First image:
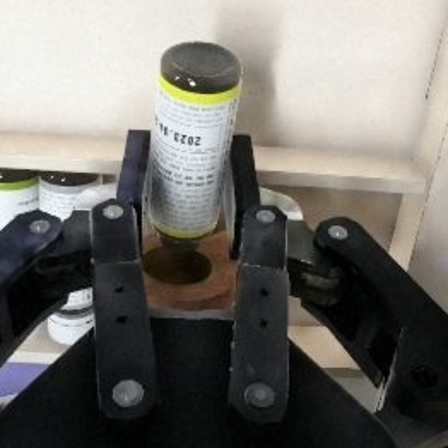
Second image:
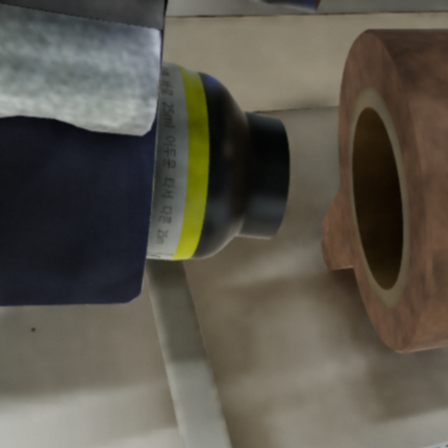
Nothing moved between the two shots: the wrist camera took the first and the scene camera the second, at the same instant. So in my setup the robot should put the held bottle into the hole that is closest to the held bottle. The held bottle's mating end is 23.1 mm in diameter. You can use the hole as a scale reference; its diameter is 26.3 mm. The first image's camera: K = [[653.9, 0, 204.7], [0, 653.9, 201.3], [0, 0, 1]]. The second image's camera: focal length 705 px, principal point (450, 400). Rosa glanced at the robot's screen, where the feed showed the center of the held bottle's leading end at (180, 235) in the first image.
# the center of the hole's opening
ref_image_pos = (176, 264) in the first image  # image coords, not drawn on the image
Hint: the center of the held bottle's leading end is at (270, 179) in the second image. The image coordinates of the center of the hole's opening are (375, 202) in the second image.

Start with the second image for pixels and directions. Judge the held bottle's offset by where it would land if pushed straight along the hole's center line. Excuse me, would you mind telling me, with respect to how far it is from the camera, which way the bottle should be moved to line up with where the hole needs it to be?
Farther from the camera
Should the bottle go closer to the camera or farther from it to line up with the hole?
Farther
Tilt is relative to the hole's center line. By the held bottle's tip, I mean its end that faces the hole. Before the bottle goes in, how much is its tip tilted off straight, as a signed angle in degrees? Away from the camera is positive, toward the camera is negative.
+10°
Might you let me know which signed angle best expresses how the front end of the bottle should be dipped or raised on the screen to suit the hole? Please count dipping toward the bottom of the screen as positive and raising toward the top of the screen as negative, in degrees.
-11°
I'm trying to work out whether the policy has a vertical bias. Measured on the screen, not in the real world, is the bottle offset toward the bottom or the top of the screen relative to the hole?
Top
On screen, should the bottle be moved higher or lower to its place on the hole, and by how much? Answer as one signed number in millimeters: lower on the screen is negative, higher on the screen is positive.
-4.2 mm
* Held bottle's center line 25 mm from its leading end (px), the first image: (187, 181)
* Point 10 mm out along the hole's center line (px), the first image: (179, 241)
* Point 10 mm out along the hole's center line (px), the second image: (308, 207)
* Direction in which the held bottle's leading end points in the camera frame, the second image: [0.85, -0.02, 0.52]
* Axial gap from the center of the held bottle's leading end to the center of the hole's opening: 15.2 mm
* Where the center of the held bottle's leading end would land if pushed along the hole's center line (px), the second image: (378, 171)
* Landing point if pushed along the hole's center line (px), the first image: (176, 272)
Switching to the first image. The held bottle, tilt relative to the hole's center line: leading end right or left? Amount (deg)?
0 degrees
